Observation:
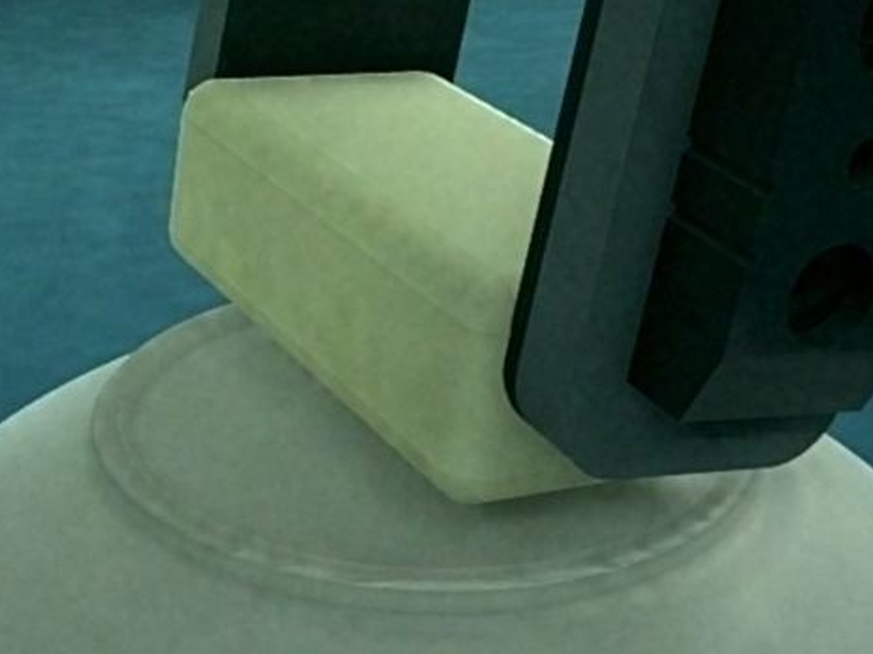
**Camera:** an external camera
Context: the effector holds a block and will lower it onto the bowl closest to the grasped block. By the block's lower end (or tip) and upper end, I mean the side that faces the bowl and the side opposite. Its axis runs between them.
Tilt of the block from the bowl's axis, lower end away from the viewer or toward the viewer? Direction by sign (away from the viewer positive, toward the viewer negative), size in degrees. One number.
0
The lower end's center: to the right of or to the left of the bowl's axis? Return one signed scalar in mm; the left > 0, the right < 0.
0
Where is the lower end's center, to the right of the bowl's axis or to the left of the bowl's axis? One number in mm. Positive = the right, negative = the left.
0
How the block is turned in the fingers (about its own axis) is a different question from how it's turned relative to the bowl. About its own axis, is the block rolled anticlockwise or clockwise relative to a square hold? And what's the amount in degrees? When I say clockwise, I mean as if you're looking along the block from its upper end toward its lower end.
anticlockwise, 3 degrees
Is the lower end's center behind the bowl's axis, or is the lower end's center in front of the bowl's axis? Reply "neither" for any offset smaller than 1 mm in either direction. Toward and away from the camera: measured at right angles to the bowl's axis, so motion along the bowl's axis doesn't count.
neither
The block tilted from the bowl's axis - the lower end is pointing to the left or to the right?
left
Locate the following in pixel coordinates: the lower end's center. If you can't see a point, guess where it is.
(427, 352)
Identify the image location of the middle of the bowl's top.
(421, 417)
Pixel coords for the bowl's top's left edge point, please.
(92, 403)
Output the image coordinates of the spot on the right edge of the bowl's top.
(762, 431)
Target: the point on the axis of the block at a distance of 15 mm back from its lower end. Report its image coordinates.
(456, 163)
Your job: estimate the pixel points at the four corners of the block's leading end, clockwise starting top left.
(159, 252), (405, 227), (747, 470), (460, 529)
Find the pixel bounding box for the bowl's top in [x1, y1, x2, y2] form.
[90, 286, 765, 603]
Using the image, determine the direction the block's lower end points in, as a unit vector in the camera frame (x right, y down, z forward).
[-0.12, 0.97, 0.22]
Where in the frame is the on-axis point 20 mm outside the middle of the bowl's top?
(426, 164)
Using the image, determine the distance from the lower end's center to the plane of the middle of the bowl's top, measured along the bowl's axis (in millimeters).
5 mm
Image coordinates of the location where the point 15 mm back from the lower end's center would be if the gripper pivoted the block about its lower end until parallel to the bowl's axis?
(431, 160)
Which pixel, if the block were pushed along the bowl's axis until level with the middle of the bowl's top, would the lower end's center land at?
(426, 418)
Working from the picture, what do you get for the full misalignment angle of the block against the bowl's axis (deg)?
7 degrees
